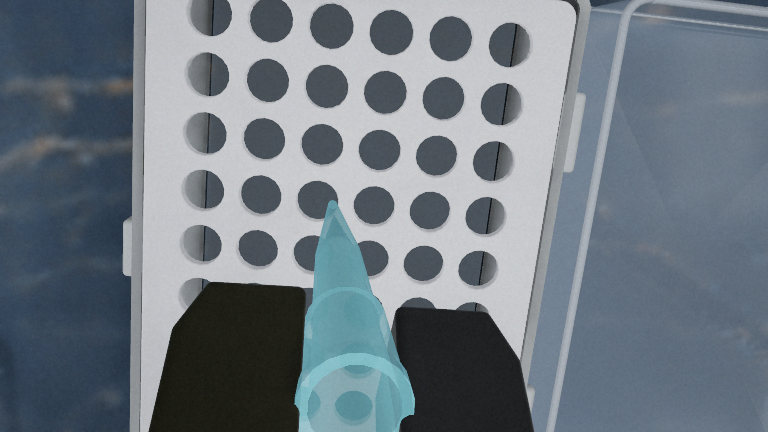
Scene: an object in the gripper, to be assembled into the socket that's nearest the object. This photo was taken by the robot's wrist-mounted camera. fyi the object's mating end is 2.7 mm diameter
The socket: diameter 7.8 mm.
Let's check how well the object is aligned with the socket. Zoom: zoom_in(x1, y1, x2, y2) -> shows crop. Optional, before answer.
zoom_in(270, 110, 400, 240)
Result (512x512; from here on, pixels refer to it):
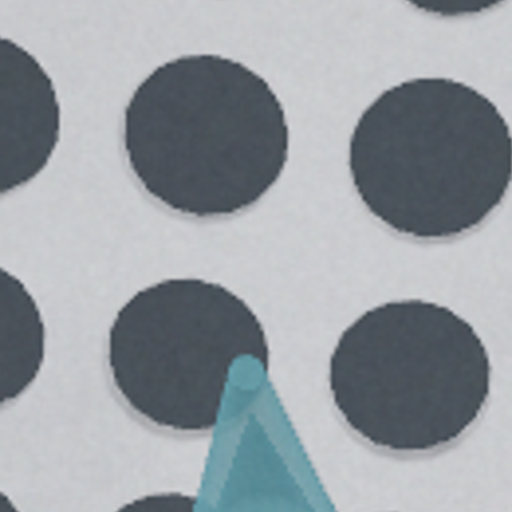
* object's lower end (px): (246,372)
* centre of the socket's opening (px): (186,360)
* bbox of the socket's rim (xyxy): [104, 279, 268, 439]
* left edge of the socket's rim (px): (103,360)
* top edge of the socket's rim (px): (184,279)
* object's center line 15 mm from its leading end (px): (256,458)
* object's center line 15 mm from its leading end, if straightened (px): (226,460)
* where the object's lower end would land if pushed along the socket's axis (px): (254,342)
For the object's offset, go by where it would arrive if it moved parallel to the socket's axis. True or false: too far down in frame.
False
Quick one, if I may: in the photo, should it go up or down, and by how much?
Down, 0.9 mm
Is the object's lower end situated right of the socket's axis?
yes
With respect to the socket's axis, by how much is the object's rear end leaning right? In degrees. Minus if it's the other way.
5
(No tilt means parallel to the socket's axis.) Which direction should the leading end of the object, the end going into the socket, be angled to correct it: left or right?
right
